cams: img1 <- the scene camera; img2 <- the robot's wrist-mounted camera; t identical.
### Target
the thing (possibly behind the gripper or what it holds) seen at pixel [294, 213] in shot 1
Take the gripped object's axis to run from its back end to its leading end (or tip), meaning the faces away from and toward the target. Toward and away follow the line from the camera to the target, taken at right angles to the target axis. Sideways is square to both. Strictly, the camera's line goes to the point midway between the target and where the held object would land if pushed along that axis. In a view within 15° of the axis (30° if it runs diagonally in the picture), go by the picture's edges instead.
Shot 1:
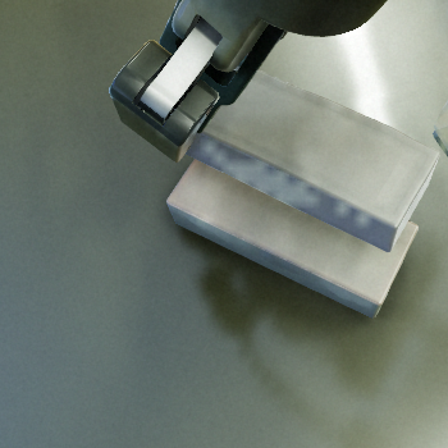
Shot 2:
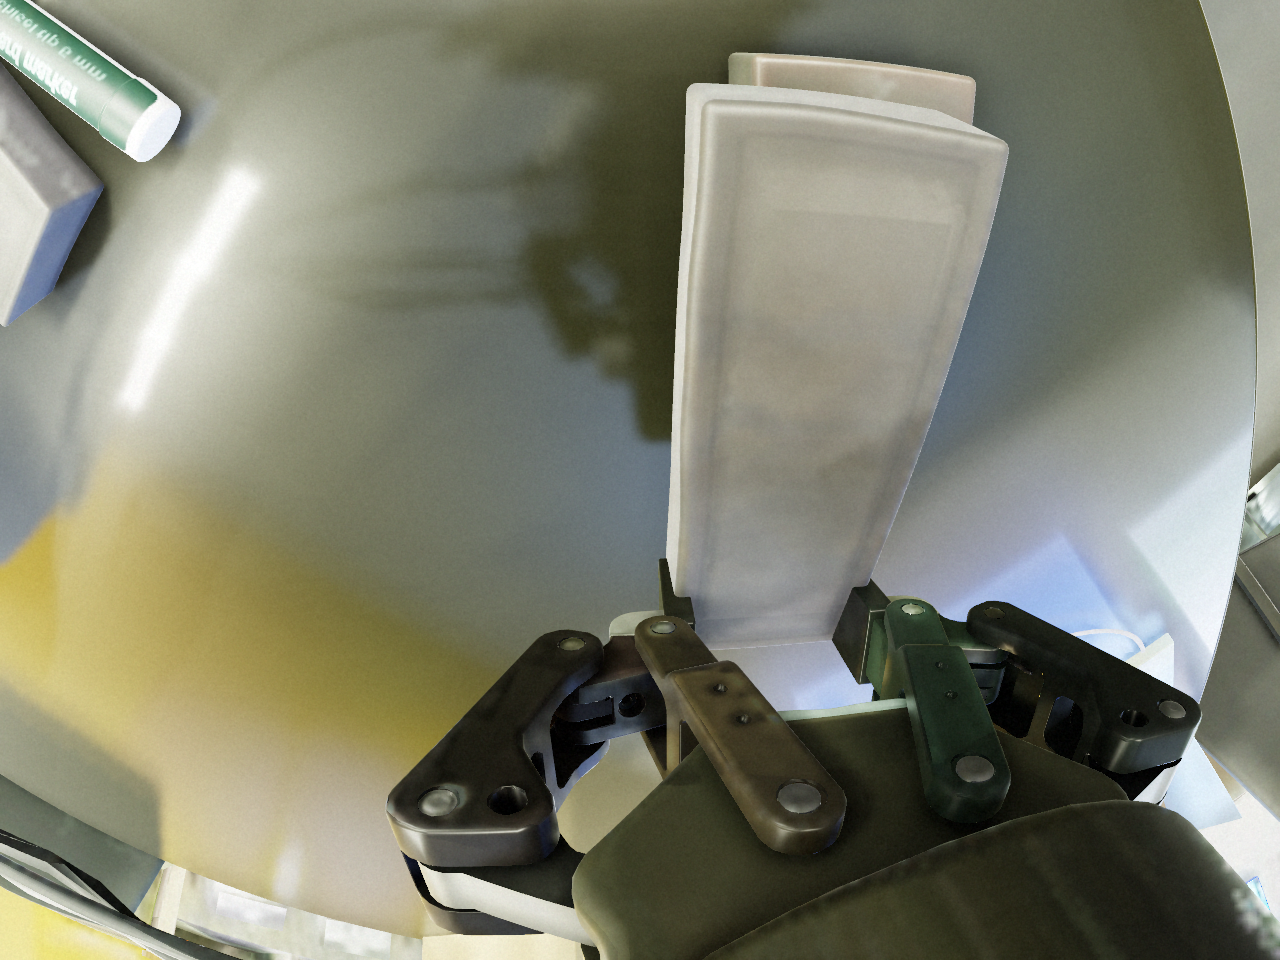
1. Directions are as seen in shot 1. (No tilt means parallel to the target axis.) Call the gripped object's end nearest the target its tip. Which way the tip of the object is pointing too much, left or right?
It points too much to the right.
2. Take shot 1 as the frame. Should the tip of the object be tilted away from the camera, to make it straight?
Yes
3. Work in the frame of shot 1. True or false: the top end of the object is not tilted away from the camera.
False
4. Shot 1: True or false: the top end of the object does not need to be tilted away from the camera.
True
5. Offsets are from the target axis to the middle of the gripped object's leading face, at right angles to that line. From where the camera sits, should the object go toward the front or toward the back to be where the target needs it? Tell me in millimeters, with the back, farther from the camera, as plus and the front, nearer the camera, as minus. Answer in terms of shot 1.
-22.5 mm
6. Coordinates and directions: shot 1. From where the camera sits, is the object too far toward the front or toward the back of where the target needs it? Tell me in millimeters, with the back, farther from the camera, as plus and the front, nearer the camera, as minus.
+22.5 mm
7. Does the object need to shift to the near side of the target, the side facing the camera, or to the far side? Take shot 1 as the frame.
near
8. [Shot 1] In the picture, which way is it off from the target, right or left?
right
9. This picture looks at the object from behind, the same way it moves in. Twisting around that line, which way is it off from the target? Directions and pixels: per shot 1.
Clockwise.
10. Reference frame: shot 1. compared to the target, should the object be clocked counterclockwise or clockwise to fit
counterclockwise
